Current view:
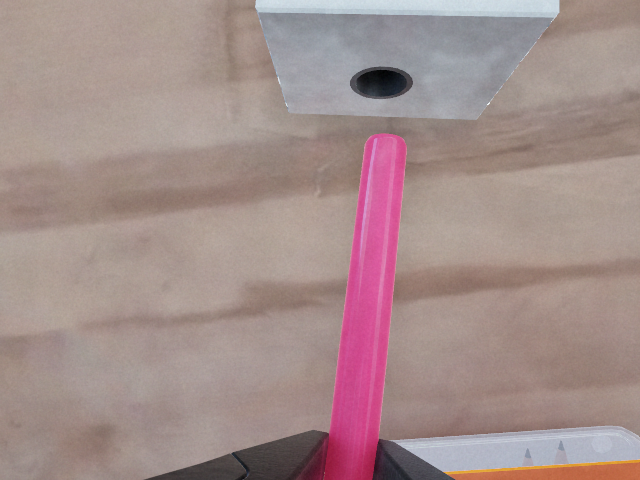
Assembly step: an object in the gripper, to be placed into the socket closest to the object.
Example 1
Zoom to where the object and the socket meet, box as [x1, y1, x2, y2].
[200, 70, 480, 350]
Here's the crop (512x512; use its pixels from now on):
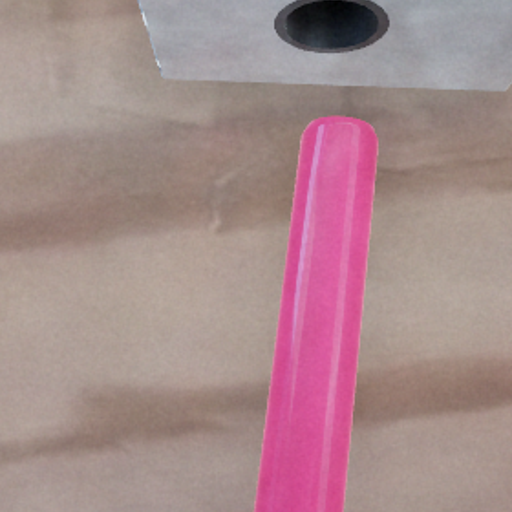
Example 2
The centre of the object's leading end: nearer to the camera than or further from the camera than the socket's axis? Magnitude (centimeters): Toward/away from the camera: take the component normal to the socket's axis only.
Nearer, 0.1 cm
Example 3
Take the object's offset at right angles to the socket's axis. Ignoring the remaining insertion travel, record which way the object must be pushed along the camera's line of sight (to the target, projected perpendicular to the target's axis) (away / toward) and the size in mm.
Away, 1 mm
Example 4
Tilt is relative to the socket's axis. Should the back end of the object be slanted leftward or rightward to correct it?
It should be slanted rightward.
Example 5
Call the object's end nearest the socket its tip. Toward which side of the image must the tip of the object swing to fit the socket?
Left
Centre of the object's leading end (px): (340, 128)
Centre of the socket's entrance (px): (331, 25)
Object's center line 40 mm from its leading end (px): (304, 452)
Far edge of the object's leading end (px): (339, 142)
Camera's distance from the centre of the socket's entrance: 10.0 cm
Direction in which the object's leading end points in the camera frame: [0.12, -0.99, 0.10]
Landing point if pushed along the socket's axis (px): (345, 22)
